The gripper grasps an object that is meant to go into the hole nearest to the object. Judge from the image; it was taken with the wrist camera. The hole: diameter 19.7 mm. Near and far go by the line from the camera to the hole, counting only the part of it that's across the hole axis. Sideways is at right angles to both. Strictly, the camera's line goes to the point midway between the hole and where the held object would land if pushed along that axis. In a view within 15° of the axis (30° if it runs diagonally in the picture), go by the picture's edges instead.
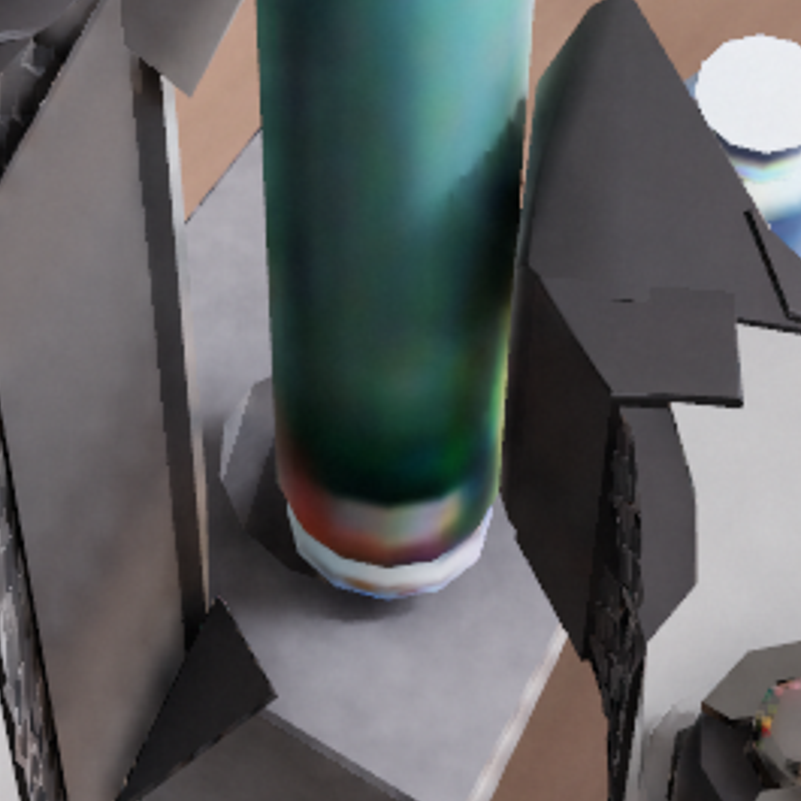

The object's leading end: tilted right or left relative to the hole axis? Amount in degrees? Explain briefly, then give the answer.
Leading end at [388, 513]
30 mm back along its center line: [391, 218]
If it were straight, that would be at [496, 258]
The difference has a component of 112.2 px left
At about 16.47 px/mm, that's 112.2 / 16.47 = 6.8 mm
Its back end leans asin(6.8 / 30) = 13° that way, so its leading end points right
=> right, 13 deg
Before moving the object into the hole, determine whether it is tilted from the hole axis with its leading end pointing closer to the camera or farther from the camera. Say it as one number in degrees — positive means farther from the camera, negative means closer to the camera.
-1
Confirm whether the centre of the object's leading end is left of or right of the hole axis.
right
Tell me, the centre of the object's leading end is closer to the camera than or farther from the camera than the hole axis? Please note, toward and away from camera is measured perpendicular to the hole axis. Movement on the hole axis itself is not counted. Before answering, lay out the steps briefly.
Leading end at [388, 513], hole at [351, 470]
Gap along the axis ≈ 3.2 mm
Pushed straight in, it lands at [379, 536]
Its miss has a component of 50.0 px closer to the camera
Scale that way ≈ 11.64 px/mm
Offset = 50.0 / 11.64 = 4.3 mm
=> closer
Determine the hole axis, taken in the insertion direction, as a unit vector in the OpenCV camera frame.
[-0.17, 0.66, 0.73]
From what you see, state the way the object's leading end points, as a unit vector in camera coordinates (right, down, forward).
[0.04, 0.74, 0.67]
